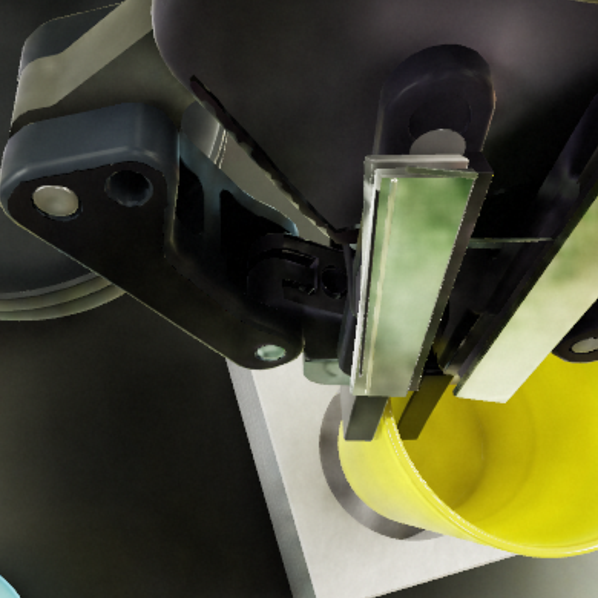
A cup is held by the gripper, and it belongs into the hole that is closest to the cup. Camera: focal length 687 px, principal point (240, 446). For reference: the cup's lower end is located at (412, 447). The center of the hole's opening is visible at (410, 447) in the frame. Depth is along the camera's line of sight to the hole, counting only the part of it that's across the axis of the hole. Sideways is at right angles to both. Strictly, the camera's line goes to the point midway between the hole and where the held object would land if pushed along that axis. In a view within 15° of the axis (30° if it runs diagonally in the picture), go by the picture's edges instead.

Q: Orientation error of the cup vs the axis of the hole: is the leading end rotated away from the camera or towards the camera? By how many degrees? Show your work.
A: If it were straight, the cup would be seen about 20° from end-on
It's seen about 23° from end-on
Its rear end leans 23 - 20 = 3° away from the camera, so its leading end points towards the camera
Answer: towards, 3°
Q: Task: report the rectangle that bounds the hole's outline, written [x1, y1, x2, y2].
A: [319, 357, 500, 540]
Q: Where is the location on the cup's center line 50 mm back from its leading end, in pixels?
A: (477, 417)
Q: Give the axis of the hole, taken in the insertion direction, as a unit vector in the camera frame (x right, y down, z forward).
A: [-0.07, 0.15, 0.99]
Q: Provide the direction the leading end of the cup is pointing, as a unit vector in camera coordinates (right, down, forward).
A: [-0.12, 0.17, 0.98]
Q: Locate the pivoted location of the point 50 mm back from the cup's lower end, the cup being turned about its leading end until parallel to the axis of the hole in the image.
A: (469, 421)
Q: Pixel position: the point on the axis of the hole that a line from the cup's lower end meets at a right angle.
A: (412, 446)
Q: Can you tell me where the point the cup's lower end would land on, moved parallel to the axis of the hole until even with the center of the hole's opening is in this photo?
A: (411, 447)
